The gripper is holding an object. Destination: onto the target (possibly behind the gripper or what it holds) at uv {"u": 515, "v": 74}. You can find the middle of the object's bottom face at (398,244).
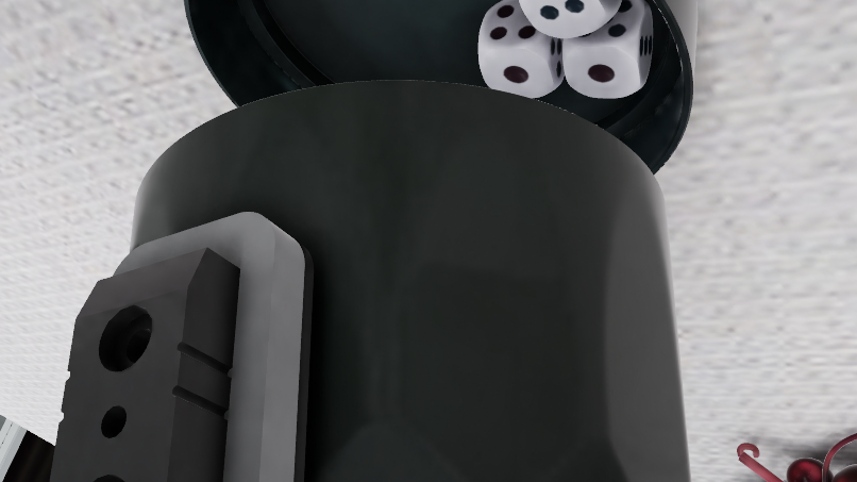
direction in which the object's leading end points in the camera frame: [0.02, -0.90, 0.44]
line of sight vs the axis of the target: 50°
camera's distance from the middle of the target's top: 16.4 cm
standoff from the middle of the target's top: 35 mm
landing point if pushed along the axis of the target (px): (460,60)
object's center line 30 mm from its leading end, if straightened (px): (333,435)

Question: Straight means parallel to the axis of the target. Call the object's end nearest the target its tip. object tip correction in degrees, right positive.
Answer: 16
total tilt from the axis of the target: 16°
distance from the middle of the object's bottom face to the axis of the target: 9 mm
